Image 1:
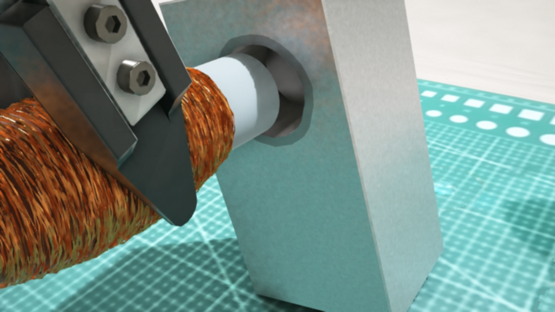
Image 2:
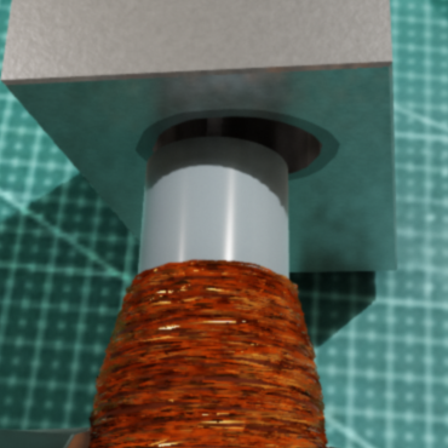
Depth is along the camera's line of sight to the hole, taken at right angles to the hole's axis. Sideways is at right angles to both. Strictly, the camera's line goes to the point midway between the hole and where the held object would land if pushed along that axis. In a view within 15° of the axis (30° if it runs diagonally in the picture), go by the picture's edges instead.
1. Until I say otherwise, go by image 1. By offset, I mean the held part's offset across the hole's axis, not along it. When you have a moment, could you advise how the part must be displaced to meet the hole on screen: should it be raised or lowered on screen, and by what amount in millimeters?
Lowered, 2.2 mm
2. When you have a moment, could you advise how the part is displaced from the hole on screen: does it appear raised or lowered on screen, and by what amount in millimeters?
Raised, 2.2 mm
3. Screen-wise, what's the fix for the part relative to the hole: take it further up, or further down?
Take it further down on the screen.
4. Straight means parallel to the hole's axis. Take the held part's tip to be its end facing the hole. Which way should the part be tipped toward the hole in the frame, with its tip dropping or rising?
rising
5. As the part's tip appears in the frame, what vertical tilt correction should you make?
Tip tilted up
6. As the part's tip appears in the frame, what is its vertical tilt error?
Tip tilted down
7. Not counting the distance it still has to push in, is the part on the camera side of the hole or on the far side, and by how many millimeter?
On the far side, 2.6 mm.
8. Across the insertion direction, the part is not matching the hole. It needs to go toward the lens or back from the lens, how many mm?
Toward the lens, 2.6 mm.
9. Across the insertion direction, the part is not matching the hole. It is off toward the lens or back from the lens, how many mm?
Back from the lens, 2.6 mm.
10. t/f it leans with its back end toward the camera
true
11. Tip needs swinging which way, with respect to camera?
Toward the camera.
